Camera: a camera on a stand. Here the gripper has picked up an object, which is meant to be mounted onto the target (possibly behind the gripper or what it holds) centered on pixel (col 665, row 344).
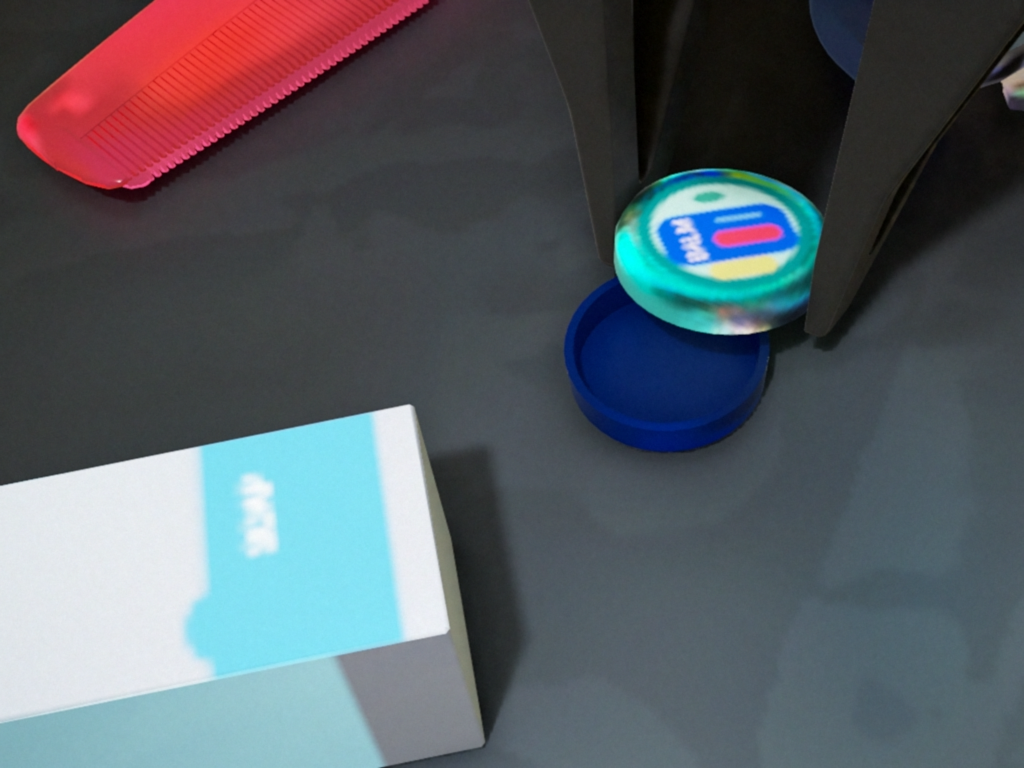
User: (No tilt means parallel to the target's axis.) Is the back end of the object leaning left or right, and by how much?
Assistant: Right, 4.8°

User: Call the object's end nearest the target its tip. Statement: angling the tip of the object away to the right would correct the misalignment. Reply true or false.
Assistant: true

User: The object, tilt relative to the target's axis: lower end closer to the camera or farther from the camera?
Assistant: Closer

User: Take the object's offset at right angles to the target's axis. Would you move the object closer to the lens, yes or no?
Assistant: Yes

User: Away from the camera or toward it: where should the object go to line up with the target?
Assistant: Toward it

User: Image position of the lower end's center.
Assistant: (721, 260)

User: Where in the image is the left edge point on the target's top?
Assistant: (562, 346)

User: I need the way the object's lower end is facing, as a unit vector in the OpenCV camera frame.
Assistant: [0.01, 0.70, 0.71]

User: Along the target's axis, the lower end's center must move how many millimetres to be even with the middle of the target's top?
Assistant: 7.2 mm

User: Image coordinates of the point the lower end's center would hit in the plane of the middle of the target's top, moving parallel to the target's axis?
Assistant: (721, 287)

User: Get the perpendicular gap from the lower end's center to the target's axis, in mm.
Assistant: 15.5 mm
